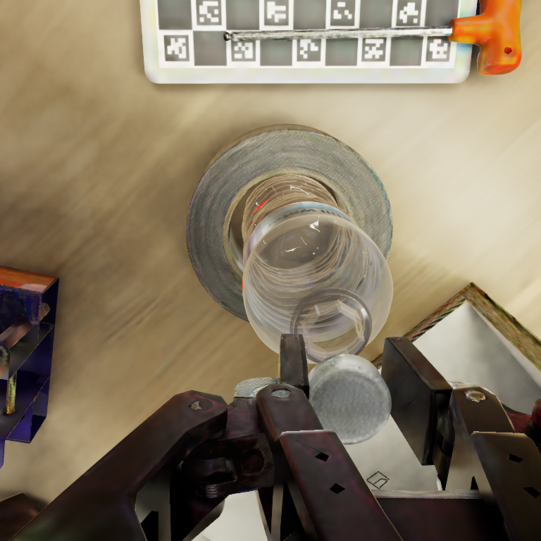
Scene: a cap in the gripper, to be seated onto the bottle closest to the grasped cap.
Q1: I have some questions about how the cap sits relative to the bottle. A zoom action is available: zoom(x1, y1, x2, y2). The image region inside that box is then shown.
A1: zoom(260, 270, 440, 450)
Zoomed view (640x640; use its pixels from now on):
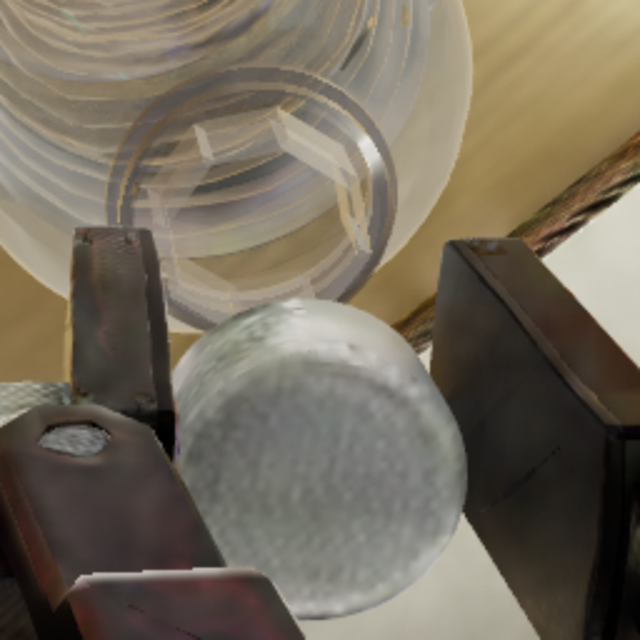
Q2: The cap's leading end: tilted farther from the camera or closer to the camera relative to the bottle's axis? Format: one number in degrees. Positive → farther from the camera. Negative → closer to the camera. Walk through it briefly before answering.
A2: Leading end at (296, 432)
10 mm back along its center line: (319, 493)
If it were straight, that would be at (316, 496)
The difference has a component of 2.4 px closer to the camera
At about 10.19 px/mm, that's 2.4 / 10.19 = 0.2 mm
Its rear end leans asin(0.2 / 10) = 1° that way, so its leading end points farther from the camera
Answer: 1
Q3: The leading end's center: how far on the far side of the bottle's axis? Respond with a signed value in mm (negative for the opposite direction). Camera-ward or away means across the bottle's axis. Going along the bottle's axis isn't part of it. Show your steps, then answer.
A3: Leading end at (296, 432), bottle at (262, 238)
Gap along the axis ≈ 17.5 mm
Pushed straight on, it lands at (266, 336)
Its miss has a component of 94.8 px farther from the camera
Scale that way ≈ 9.19 px/mm
Offset = 94.8 / 9.19 = 10.3 mm
Answer: 10.3
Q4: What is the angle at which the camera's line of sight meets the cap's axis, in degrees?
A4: 32
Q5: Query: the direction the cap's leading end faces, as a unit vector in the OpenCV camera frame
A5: [-0.06, -0.29, 0.96]
